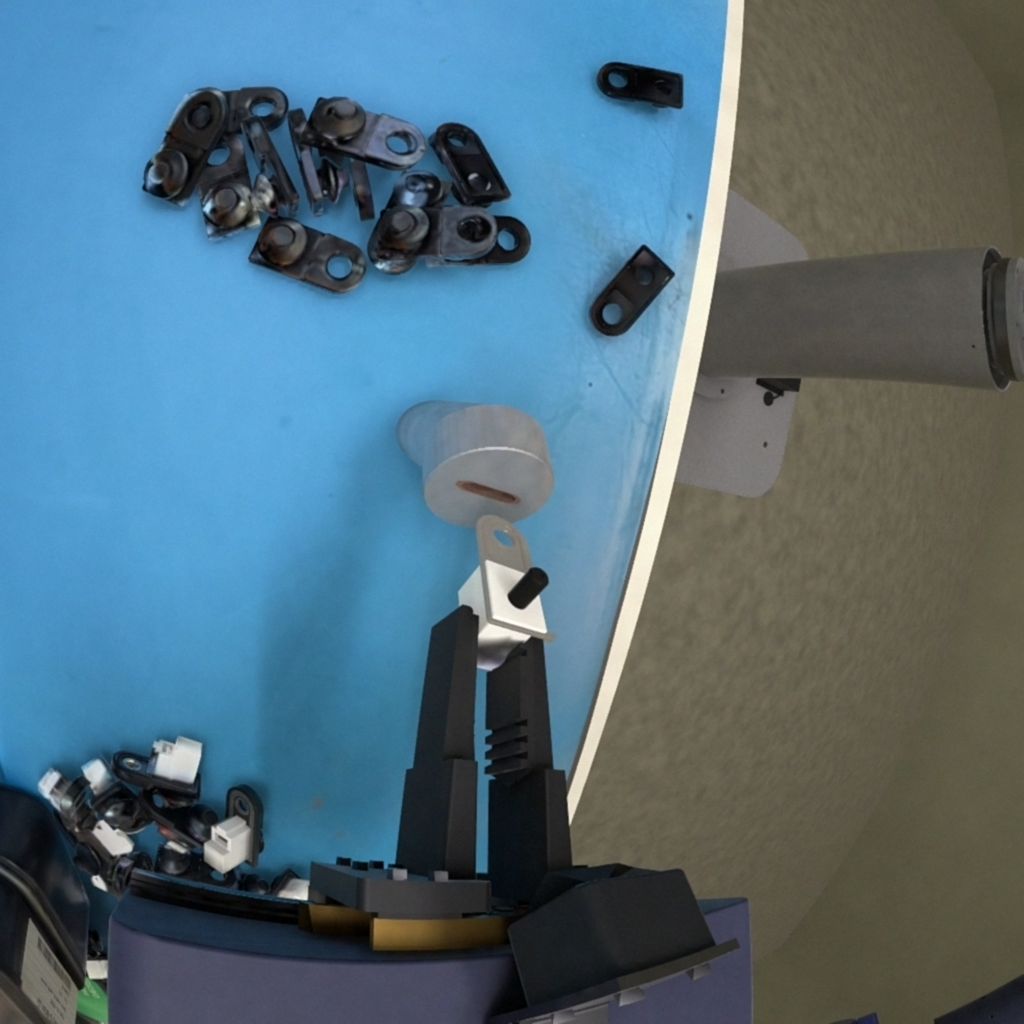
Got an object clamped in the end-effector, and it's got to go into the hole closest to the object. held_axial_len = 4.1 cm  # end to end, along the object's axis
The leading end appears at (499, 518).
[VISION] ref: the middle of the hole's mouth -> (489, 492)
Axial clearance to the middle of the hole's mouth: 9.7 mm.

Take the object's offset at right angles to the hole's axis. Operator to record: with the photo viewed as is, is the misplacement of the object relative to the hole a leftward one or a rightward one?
Rightward

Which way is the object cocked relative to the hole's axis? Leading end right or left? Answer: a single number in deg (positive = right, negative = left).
-1

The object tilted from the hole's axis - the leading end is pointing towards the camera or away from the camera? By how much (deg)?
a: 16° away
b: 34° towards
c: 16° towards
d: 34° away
a

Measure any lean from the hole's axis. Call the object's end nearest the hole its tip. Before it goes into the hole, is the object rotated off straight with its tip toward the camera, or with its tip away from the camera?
It's rotated with its tip away from the camera.

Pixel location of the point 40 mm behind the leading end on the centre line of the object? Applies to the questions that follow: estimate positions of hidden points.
(517, 628)

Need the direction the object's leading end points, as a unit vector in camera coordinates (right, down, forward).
[-0.13, -0.64, 0.76]

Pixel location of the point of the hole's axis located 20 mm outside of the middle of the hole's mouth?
(496, 549)

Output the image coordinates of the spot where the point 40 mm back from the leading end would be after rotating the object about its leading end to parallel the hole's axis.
(516, 649)

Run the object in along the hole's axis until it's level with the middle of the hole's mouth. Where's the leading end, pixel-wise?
(496, 491)
